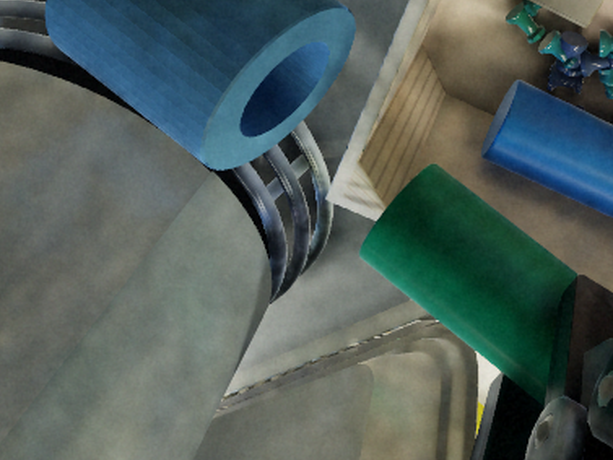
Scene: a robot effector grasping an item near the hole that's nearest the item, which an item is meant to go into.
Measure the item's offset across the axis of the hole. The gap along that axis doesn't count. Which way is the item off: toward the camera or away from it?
Toward the camera, 4 mm.
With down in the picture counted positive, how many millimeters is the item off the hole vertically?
6 mm
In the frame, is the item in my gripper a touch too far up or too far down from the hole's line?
down
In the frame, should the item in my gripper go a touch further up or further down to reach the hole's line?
up
